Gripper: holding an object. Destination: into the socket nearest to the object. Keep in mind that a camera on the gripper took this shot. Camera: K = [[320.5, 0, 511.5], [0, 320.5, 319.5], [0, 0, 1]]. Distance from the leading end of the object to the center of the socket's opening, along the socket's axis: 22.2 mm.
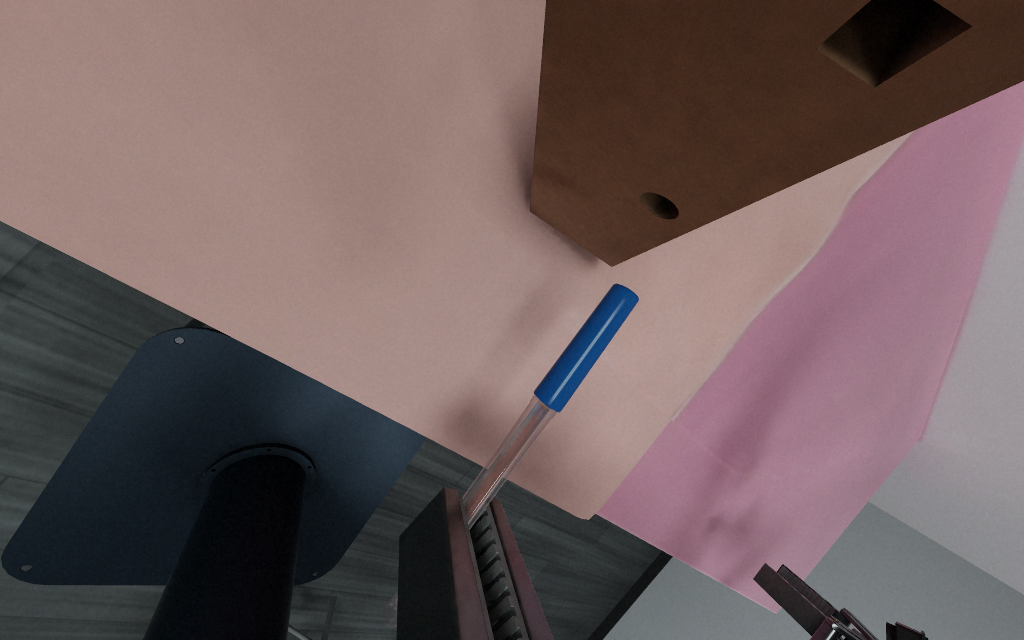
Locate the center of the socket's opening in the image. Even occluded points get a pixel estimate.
(658, 206)
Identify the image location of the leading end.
(627, 290)
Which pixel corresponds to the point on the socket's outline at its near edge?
(664, 196)
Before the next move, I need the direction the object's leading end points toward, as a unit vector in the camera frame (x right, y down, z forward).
[0.58, -0.82, -0.04]
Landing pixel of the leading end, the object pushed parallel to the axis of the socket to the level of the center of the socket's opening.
(671, 227)
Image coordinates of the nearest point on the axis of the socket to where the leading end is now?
(611, 274)
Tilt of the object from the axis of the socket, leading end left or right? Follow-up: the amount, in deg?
right, 1°
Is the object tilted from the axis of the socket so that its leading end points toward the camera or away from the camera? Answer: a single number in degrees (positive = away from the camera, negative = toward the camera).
1
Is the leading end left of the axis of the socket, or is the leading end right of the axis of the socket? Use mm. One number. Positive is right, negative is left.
6.2
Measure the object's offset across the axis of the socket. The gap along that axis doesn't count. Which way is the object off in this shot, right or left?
It's off to the right.
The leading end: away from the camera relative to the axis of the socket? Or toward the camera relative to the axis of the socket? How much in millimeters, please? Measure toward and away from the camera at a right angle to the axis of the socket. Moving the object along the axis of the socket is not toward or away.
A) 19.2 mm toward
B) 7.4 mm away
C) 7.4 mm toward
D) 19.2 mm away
B
